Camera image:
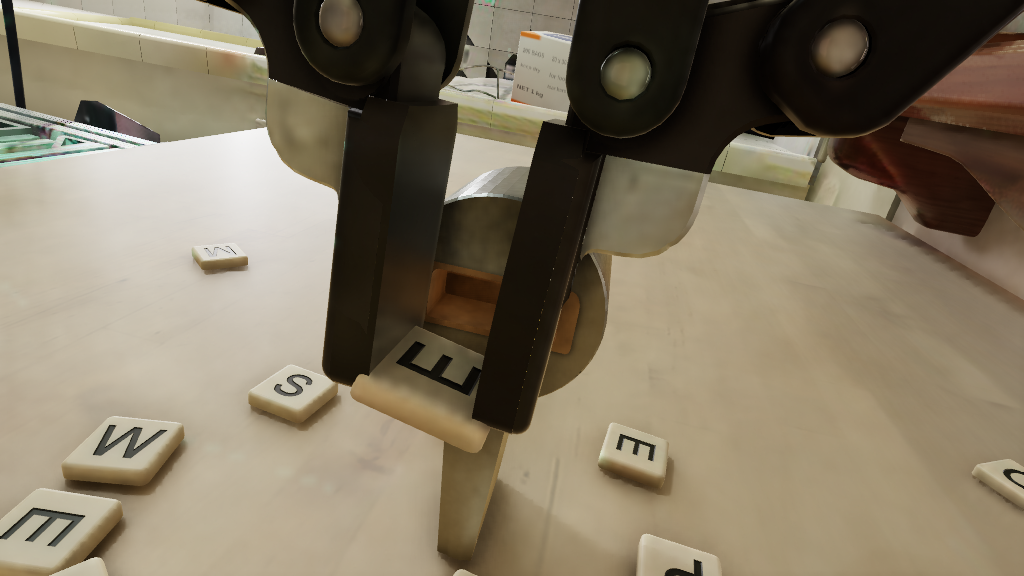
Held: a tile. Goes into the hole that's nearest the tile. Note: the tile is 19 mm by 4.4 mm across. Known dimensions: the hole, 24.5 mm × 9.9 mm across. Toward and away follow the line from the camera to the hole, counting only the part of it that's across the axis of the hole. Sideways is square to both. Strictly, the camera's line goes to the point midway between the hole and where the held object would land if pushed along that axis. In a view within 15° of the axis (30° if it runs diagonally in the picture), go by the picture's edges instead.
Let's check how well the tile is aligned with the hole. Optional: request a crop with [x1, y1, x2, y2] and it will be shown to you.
[300, 160, 620, 480]
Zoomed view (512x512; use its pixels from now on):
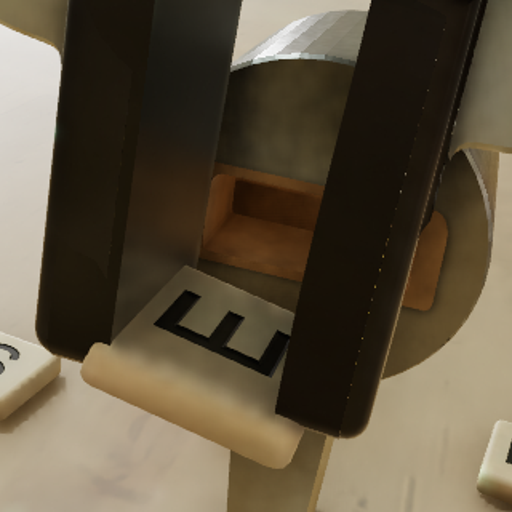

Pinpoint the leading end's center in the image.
(250, 311)

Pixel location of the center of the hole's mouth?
(308, 234)

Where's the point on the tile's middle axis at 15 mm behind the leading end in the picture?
(201, 382)

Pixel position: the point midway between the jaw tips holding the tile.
(228, 350)

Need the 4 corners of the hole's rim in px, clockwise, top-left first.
(210, 171), (423, 218), (406, 296), (201, 248)

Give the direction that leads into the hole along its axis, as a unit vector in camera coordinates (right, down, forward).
[0.19, -0.36, 0.91]

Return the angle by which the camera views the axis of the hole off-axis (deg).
27°

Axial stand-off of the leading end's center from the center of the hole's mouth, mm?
13.8 mm

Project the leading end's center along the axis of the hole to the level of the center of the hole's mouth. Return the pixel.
(285, 254)

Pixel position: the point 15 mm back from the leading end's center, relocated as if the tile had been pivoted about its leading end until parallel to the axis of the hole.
(200, 394)

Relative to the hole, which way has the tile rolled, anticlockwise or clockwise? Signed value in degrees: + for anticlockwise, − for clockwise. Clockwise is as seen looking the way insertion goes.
-12

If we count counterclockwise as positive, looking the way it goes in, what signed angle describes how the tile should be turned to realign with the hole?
12°

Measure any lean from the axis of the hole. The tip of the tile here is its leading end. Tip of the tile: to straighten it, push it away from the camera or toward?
Toward

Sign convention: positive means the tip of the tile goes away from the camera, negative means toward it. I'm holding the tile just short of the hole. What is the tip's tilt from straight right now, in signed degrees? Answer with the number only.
4

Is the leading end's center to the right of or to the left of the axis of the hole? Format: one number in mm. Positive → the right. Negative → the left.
-1.2

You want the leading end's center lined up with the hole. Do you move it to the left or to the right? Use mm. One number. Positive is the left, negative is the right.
-1.2

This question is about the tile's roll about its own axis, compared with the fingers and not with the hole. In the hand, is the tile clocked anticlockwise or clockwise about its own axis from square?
clockwise

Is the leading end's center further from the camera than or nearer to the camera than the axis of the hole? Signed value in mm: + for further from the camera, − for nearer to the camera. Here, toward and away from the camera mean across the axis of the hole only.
3.7

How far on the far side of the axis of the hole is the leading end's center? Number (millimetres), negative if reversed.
3.7
